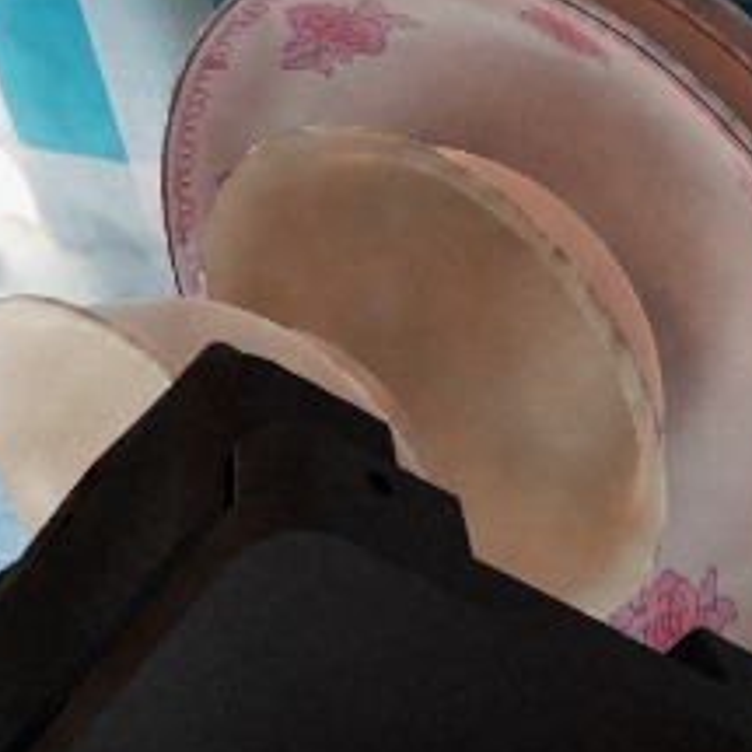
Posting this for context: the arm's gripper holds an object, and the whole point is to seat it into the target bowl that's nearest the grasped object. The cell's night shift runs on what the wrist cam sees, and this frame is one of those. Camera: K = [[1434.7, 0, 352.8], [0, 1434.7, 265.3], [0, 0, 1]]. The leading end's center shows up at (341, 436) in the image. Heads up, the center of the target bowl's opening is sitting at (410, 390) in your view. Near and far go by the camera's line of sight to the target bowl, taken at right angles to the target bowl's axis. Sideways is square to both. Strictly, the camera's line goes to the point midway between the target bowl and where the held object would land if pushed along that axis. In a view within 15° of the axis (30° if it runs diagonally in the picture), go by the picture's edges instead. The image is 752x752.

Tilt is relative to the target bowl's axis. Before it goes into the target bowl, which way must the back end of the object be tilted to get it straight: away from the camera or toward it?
The back end must be tilted 5.0° toward the camera.
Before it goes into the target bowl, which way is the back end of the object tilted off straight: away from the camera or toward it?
The back end is tilted 5.0° away from the camera.
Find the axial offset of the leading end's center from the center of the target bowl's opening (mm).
19.2
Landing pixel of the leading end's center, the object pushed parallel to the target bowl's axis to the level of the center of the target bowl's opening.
(404, 384)
